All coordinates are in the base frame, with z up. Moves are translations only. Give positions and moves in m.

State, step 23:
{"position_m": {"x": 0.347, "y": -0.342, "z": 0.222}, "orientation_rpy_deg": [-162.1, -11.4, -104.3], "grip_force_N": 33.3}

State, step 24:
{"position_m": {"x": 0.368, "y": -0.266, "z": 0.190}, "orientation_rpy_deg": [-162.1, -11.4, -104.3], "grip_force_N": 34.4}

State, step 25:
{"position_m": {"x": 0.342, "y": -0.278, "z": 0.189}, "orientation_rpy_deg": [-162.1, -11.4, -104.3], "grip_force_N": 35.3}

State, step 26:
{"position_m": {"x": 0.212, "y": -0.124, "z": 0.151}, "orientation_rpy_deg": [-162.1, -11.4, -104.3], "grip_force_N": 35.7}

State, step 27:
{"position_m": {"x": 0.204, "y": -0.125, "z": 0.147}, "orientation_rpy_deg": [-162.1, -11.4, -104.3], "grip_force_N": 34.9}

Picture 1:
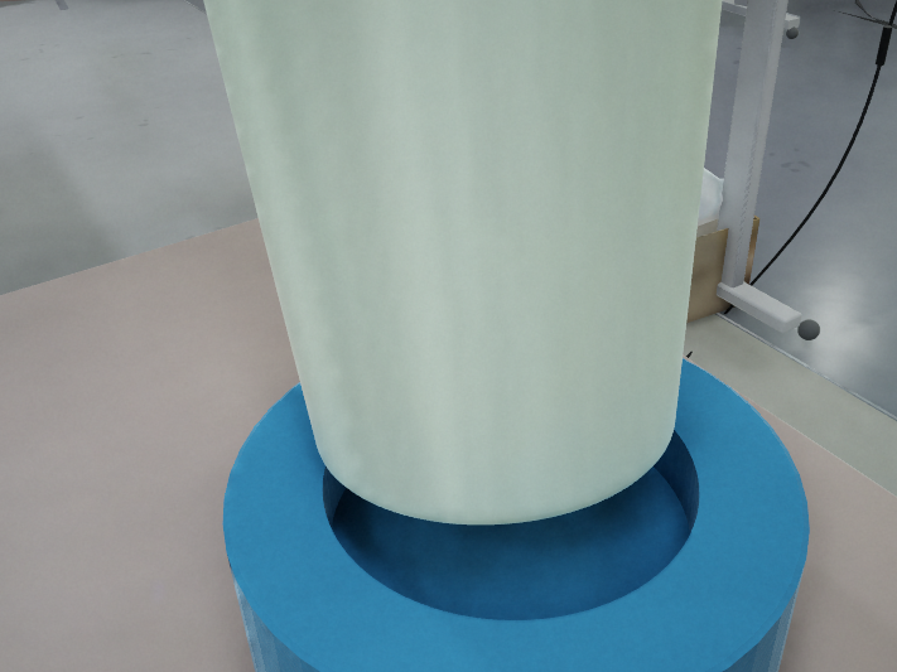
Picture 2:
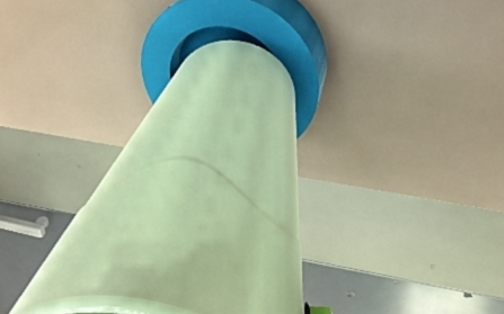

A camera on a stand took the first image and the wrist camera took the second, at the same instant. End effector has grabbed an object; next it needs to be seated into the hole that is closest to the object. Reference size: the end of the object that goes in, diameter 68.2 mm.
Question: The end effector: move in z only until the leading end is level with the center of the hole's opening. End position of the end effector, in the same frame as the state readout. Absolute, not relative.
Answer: {"x": 0.204, "y": -0.125, "z": 0.141}
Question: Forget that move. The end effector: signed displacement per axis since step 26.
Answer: {"x": -0.008, "y": -0.001, "z": -0.004}
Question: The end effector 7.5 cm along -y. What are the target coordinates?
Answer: {"x": 0.204, "y": -0.200, "z": 0.147}
